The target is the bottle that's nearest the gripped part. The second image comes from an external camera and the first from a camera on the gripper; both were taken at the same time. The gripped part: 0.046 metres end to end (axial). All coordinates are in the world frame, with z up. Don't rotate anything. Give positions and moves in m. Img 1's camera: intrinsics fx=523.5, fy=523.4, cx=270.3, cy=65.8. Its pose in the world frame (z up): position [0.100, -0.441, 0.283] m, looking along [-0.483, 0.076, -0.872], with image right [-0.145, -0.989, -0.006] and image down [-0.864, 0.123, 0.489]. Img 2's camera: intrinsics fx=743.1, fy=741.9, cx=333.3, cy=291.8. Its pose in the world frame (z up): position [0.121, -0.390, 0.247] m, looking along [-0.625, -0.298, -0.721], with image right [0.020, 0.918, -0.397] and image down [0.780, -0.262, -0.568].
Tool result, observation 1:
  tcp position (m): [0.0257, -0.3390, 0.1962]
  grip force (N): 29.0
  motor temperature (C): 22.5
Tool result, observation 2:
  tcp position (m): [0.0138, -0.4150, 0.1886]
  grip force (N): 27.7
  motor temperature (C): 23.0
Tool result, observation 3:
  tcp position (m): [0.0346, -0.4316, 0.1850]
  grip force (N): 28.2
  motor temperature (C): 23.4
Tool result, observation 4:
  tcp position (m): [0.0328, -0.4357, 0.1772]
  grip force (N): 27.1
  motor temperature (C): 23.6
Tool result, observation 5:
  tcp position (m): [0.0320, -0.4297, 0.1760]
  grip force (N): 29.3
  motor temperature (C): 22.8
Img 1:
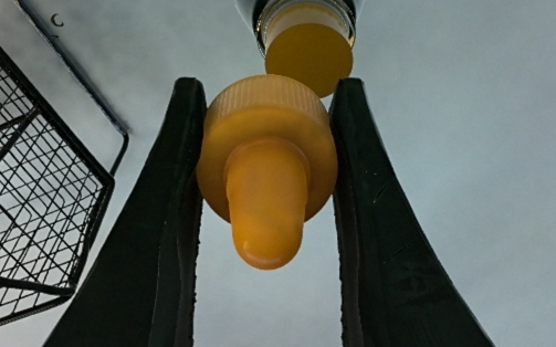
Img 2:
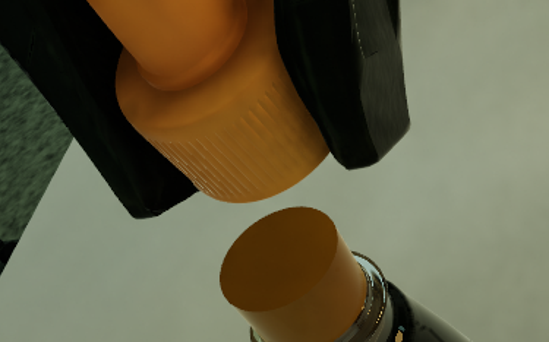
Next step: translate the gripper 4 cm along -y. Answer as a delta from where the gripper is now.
[0.0000, -0.0400, 0.0000]
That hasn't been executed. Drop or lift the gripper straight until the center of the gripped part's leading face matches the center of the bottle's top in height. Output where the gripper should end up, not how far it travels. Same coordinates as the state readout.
[0.0320, -0.4297, 0.1475]
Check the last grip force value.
29.3 N
